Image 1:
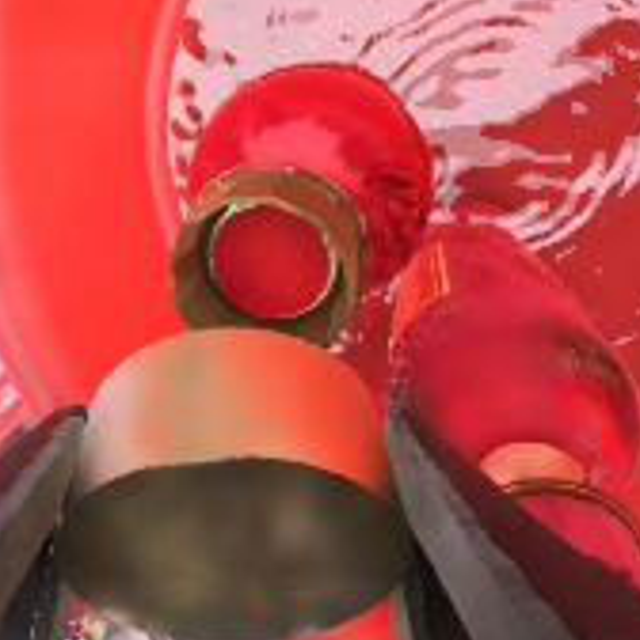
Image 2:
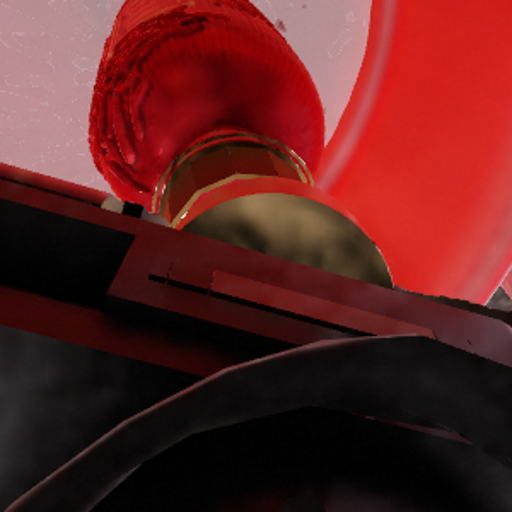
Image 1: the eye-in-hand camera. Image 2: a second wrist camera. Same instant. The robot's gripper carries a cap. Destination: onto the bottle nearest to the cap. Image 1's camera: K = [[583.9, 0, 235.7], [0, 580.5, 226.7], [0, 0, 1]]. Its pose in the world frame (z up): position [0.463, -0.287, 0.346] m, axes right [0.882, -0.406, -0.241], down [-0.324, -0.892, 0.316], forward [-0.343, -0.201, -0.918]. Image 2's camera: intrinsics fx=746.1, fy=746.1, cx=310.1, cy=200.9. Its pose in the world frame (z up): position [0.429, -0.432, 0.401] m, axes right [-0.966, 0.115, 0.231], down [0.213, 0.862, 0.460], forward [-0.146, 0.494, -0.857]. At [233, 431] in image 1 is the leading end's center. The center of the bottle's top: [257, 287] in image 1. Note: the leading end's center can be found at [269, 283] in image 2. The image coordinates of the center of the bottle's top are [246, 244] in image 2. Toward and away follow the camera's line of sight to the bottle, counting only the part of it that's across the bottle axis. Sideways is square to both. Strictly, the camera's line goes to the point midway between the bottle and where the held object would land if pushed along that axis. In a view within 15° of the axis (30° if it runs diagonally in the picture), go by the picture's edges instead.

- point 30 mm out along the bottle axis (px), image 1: [221, 358]
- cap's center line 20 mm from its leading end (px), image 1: [232, 551]
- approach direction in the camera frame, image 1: [0.24, -0.32, 0.92]
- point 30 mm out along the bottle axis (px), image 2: [266, 309]
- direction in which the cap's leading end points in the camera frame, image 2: [-0.07, -0.19, 0.98]
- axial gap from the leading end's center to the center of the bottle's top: 35.3 mm
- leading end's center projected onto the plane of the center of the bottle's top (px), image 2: [244, 208]
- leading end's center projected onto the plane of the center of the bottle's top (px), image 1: [272, 330]
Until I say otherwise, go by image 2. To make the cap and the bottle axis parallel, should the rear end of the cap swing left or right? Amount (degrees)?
right, 4 deg
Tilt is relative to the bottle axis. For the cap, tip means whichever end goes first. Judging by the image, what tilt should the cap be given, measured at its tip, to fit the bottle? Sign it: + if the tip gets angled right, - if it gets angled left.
-4°
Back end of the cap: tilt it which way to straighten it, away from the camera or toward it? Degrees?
Away from the camera, 19°
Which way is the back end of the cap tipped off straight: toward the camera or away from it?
The back end is tipped toward the camera.
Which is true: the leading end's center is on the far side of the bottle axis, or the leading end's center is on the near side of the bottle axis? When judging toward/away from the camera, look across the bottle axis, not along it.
near side
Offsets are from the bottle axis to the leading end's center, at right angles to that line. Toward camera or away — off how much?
10.6 mm toward the camera.
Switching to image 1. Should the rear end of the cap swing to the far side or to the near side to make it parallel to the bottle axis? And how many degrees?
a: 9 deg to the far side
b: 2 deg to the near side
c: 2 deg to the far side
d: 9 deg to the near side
d
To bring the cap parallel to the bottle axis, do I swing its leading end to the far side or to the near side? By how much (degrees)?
far side, 9 deg
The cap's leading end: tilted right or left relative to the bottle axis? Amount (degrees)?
left, 18 deg
